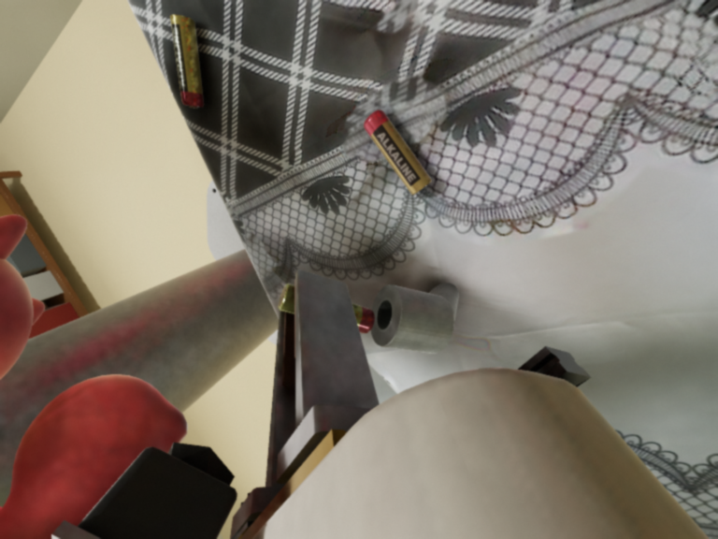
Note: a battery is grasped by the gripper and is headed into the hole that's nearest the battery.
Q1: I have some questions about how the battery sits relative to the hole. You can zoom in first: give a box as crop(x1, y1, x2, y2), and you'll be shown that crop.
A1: crop(300, 280, 400, 380)
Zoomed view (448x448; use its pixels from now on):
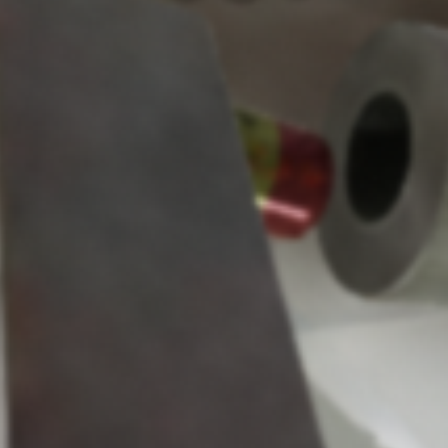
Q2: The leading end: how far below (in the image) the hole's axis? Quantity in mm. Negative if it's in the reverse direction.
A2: 5.4
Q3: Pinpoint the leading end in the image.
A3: (319, 190)
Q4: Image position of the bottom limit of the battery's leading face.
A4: (306, 239)
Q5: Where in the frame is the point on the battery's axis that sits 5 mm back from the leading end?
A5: (283, 180)
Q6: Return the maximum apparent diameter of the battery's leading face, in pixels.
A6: 99
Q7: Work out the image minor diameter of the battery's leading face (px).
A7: 43
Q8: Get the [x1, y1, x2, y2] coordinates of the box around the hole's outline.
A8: [345, 91, 411, 223]
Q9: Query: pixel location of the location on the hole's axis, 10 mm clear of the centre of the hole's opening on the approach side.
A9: (305, 143)
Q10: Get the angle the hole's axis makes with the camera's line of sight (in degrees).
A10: 61
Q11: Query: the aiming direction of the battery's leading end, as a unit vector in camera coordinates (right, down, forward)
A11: [0.88, 0.32, 0.35]
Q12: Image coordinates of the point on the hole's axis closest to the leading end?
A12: (329, 147)
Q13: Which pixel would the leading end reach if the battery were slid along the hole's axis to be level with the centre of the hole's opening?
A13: (367, 199)
